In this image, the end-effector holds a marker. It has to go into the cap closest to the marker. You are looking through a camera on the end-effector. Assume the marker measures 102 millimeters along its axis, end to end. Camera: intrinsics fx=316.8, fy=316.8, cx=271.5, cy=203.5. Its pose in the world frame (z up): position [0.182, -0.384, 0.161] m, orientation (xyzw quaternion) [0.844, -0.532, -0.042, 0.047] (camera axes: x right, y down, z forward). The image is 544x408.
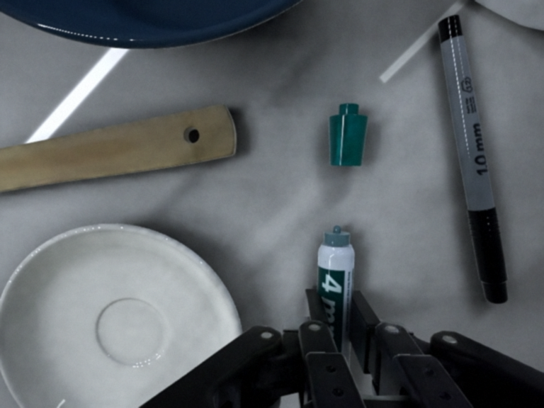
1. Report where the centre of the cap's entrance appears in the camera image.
(345, 165)
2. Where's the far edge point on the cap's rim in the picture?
(345, 165)
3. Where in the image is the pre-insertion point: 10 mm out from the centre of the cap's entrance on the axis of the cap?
(344, 186)
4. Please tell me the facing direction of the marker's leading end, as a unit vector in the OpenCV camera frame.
[0.02, -1.00, -0.08]
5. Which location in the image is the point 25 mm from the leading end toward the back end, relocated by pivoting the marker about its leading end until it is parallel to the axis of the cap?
(334, 274)
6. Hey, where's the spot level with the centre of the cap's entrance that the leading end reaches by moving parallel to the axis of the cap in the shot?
(340, 165)
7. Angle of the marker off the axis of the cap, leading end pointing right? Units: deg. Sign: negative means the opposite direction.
-0.7
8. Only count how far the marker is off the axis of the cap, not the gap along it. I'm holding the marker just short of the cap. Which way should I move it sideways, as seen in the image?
Right.
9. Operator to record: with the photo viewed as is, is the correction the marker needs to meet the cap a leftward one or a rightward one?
Rightward
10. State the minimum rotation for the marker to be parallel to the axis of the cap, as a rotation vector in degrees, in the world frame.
[1, -3, 0]
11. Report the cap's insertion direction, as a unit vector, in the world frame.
[0.91, 0.41, 0.00]
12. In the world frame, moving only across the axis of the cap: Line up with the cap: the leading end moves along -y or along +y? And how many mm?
2.2 mm -y
